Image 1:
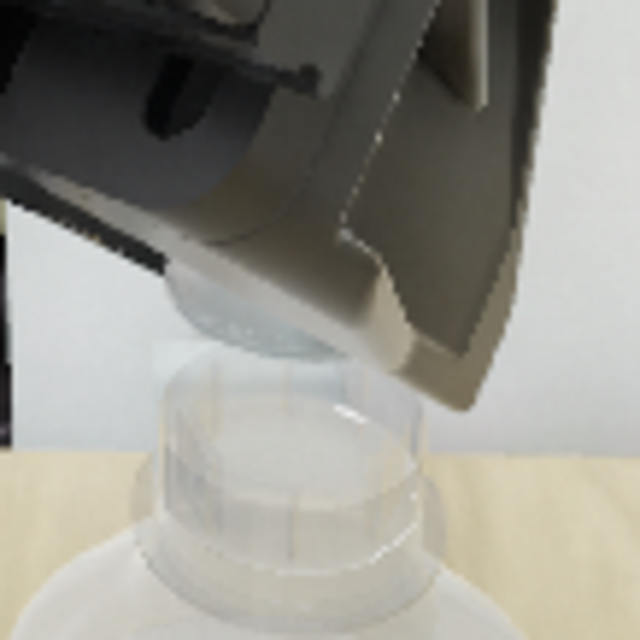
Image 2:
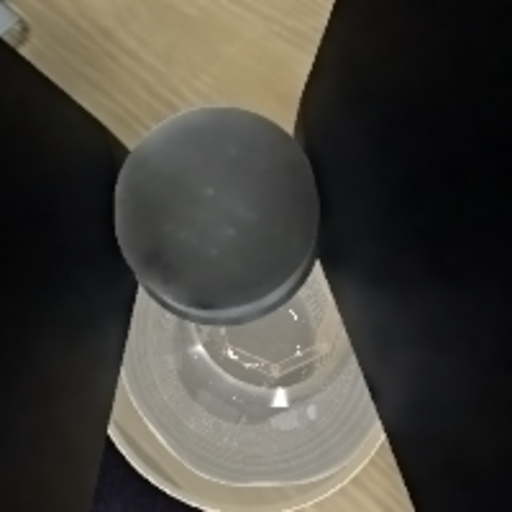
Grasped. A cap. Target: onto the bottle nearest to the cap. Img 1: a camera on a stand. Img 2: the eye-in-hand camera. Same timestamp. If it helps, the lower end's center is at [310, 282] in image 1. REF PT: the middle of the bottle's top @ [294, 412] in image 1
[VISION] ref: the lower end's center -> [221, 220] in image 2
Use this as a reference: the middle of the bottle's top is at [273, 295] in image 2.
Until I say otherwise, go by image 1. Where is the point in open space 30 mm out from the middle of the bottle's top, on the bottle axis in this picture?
[311, 128]
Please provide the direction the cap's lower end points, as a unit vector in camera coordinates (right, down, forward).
[0.04, 0.94, 0.35]
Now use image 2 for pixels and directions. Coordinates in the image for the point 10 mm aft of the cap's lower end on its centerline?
[215, 202]
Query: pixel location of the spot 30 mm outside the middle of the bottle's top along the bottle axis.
[294, 262]
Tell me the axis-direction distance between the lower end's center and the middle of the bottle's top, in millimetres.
6.5 mm
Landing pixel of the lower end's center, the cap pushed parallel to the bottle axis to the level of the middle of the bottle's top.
[222, 230]
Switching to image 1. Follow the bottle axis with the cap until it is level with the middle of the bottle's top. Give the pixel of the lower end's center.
[306, 336]
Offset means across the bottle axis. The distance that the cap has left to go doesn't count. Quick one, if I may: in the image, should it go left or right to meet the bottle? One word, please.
left
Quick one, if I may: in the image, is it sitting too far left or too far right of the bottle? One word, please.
right
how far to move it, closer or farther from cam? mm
closer, 12.2 mm
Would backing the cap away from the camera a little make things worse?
Yes
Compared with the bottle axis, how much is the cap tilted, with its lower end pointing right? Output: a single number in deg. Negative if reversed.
3
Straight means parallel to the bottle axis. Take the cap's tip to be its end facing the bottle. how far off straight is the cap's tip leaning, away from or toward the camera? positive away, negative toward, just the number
-3°
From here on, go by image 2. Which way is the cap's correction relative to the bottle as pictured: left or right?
Right
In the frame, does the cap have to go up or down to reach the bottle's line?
It has to go down in the frame.
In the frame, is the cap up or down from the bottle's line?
It's up from the line in the frame.
